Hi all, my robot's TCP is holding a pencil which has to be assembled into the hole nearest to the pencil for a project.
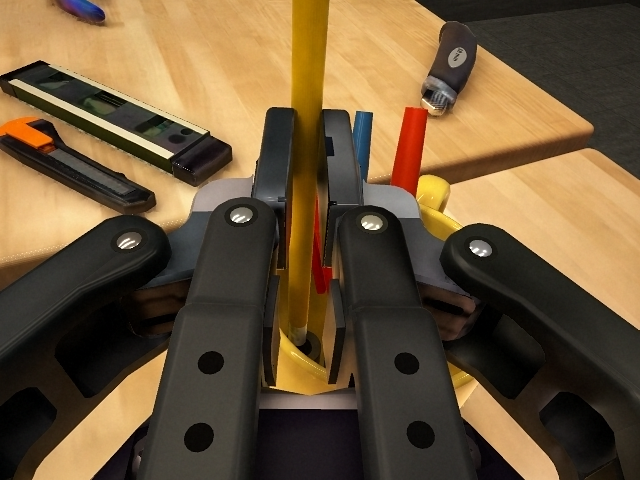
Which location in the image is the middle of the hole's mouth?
[301, 346]

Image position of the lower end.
[296, 338]

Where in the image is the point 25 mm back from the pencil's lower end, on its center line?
[298, 304]

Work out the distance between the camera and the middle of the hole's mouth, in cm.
19.7 cm

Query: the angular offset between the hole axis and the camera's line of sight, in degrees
30.4 degrees

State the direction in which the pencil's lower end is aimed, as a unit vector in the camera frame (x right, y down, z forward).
[-0.06, 0.68, 0.73]

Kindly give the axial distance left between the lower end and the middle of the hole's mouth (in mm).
0.9 mm

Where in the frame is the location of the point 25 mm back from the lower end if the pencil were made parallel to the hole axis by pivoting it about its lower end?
[299, 303]

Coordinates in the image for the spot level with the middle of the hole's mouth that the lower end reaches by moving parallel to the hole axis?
[296, 339]

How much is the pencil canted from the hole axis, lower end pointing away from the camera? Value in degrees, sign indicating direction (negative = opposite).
+0.5

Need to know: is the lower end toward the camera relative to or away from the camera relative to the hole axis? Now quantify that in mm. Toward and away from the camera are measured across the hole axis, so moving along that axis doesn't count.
away, 3.1 mm

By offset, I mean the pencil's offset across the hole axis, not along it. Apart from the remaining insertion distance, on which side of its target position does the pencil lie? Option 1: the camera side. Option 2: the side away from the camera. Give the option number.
2

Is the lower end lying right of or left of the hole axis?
left

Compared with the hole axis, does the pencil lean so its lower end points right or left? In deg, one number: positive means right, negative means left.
+0.6
